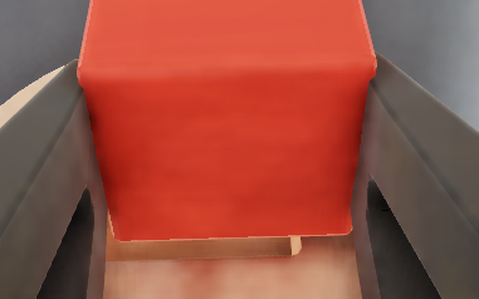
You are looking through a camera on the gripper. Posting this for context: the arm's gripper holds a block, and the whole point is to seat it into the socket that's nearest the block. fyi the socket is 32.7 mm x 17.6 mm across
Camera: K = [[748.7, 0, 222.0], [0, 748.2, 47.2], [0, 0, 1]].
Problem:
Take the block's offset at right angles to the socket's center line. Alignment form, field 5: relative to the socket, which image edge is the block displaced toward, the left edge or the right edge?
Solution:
Right edge

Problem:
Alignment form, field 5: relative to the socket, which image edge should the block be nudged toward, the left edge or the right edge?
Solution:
Left edge

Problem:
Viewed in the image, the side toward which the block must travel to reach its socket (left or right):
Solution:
Left

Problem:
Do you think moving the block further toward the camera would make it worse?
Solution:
Yes

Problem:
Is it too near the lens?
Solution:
Yes
